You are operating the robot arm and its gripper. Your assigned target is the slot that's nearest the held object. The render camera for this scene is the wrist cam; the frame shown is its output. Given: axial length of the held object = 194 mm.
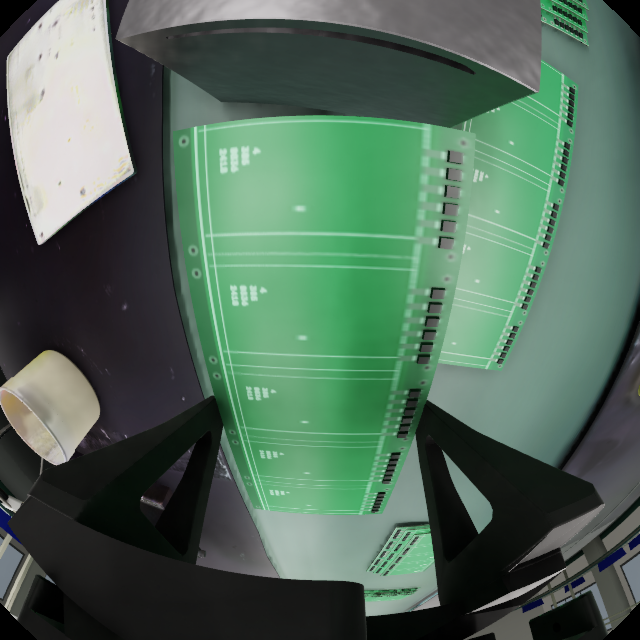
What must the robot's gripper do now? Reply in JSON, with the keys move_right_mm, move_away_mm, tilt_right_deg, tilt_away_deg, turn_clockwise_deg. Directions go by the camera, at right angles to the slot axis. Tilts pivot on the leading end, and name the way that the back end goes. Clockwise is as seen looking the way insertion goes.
{"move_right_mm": -5.9, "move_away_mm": -3.9, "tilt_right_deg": -10, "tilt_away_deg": -3, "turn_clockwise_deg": 0}
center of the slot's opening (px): [314, 33]
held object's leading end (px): [321, 116]
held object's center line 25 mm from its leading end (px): [320, 210]
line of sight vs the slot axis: 60.5°
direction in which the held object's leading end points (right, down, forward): [0.01, -0.87, -0.49]
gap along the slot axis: 22.0 mm
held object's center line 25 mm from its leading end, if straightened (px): [304, 210]
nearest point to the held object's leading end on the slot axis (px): [298, 108]
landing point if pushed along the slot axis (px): [337, 43]
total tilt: 10.1°
